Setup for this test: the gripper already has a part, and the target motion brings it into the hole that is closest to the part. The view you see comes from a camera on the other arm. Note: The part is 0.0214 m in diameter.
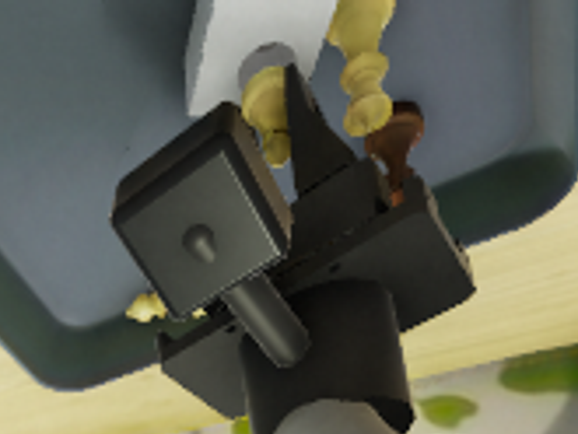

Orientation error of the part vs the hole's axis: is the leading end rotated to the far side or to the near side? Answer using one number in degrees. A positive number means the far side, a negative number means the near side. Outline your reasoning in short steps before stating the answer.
If it were straight, the part would be seen about 46° from end-on
It's seen about 44° from end-on
Its rear end leans 46 - 44 = 2° to the near side, so its leading end points to the far side
So: 2
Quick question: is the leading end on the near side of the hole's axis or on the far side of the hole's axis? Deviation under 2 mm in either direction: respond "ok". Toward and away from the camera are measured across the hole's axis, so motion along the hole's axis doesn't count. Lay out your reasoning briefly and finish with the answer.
Leading end at x=267, y=92, hole at x=266, y=70
Gap along the axis ≈ 10.0 mm
Pushed straight in, it lands at x=266, y=70
Its miss has a component of 0.9 px to the near side
Scale that way ≈ 2.24 px/mm
Offset = 0.9 / 2.24 = 0.4 mm
So: ok
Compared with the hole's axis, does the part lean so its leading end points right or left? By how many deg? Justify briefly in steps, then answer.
Leading end at x=267, y=92
30 mm back along its center line: x=279, y=155
If it were straight, that would be at x=272, y=160
The difference has a component of 7.5 px right
At about 2.78 px/mm, that's 7.5 / 2.78 = 2.7 mm
Its rear end leans asin(2.7 / 30) = 5° that way, so its leading end points left
So: left, 5°
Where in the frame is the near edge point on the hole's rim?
x=264, y=44
